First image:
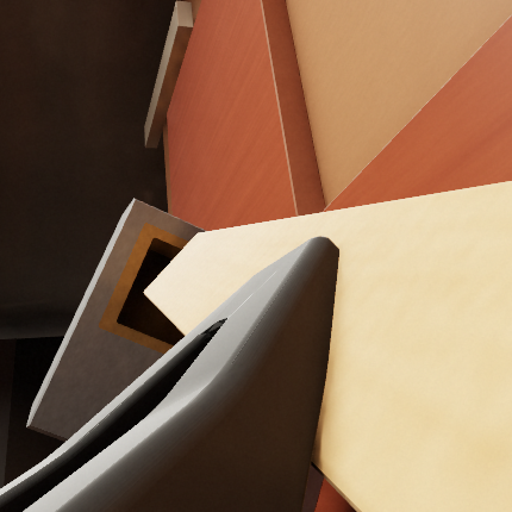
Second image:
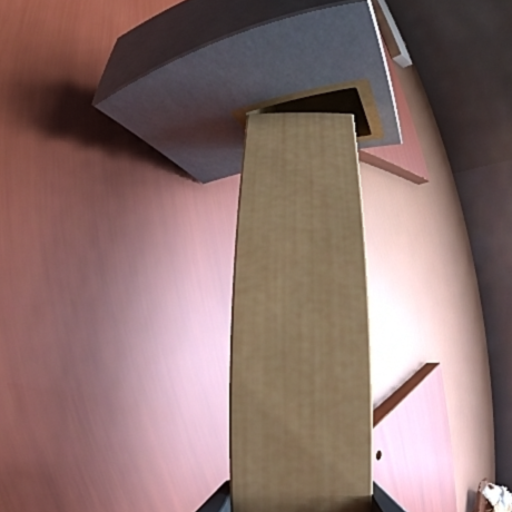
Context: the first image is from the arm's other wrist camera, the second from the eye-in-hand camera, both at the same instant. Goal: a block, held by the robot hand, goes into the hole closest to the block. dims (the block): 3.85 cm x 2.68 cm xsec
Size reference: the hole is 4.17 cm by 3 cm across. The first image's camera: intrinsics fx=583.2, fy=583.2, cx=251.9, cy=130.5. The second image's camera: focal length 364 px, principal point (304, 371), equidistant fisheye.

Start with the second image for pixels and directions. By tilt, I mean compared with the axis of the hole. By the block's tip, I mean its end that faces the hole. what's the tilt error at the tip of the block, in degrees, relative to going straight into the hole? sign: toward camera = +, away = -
-6°
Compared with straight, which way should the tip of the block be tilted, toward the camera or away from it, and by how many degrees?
Toward the camera, 6°
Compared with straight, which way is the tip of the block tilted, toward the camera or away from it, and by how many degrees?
Away from the camera, 6°
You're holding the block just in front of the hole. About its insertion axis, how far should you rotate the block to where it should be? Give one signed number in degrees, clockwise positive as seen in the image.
-20°
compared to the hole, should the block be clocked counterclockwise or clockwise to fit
counterclockwise
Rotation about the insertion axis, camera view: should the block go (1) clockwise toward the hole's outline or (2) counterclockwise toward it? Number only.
2
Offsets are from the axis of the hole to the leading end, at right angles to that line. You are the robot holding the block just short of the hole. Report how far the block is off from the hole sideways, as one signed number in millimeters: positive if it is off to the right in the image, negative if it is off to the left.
-4.5 mm
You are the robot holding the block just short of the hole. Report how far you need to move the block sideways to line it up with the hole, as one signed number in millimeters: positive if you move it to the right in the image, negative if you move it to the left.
+4.5 mm
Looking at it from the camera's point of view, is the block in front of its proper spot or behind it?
behind
